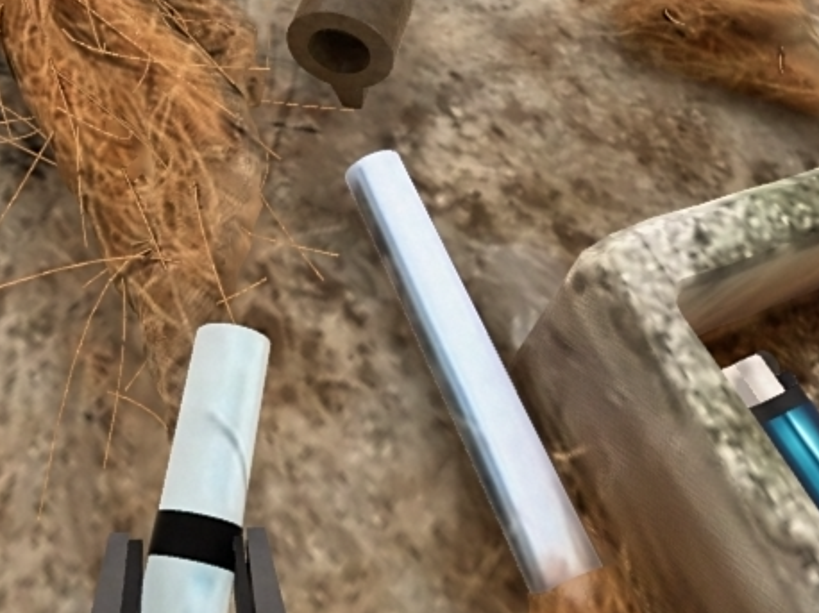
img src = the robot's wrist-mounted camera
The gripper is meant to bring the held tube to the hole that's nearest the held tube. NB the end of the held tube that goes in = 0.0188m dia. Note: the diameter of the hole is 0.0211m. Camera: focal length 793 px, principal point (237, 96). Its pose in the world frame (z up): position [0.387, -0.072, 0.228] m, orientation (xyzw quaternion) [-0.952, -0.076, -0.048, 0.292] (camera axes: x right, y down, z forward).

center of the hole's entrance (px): (338, 51)
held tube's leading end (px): (233, 337)
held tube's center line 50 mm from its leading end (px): (192, 560)
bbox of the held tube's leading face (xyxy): [197, 322, 270, 351]
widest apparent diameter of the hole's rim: 66 px
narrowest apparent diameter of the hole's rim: 42 px
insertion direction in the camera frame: [0.36, -0.75, 0.56]
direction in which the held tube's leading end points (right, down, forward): [0.18, -0.79, 0.58]

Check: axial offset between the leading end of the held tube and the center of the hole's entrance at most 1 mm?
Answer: no
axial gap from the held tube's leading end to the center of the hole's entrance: 100 mm
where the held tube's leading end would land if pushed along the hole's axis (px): (344, 54)
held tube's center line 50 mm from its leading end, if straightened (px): (152, 547)

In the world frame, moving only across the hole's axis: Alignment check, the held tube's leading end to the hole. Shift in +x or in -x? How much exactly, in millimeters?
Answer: -x, 2 mm

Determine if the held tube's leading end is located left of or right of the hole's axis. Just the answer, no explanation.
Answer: right

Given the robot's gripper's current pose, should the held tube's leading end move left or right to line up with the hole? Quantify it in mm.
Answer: left, 2 mm

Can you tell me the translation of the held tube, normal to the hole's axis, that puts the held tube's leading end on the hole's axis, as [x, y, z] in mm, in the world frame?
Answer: [-1.9, 0.5, 0.0]

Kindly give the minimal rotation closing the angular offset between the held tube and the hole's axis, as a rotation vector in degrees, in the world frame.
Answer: [1, 0, -11]
